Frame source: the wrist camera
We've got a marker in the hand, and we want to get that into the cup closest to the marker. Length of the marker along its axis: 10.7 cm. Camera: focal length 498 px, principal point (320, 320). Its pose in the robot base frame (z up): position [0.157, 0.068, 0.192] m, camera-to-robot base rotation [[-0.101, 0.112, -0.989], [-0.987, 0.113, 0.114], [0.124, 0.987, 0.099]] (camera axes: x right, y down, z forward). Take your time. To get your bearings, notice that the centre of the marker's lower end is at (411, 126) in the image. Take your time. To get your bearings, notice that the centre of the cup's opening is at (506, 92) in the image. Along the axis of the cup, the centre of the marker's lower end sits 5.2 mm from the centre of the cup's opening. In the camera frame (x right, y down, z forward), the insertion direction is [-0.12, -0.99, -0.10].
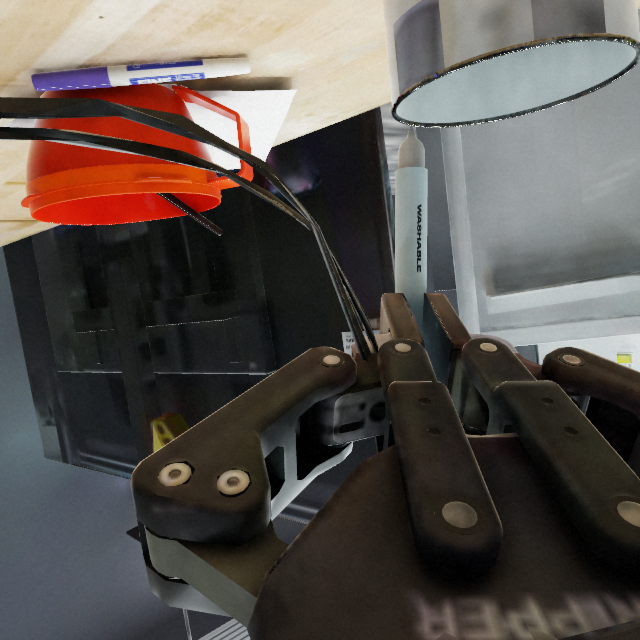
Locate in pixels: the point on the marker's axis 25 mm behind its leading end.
(410, 201)
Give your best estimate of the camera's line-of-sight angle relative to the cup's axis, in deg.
75°
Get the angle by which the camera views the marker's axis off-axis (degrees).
71°
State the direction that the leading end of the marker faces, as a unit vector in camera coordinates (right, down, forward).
[0.00, -1.00, -0.04]
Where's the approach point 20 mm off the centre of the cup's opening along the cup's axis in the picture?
(511, 156)
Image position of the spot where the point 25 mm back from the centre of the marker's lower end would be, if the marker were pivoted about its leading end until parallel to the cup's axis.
(419, 202)
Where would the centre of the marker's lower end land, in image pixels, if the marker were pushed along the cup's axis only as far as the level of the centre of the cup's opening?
(409, 109)
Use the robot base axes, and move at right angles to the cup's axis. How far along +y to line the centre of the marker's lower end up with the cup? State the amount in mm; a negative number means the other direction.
-30.6
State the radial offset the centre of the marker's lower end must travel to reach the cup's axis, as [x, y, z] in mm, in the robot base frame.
[1.7, -30.6, 0.0]
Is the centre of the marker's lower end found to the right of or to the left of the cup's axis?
Left
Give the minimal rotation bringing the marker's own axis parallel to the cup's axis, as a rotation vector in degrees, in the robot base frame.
[7, -4, 0]
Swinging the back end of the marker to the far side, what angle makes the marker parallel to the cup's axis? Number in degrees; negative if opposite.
+6
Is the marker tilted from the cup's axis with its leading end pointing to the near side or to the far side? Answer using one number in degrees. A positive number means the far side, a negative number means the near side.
+6
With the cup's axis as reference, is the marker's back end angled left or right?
Left
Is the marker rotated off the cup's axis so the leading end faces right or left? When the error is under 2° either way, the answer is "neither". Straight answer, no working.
Right
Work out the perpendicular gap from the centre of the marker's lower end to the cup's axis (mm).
30.6 mm
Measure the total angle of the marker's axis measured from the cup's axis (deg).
8°
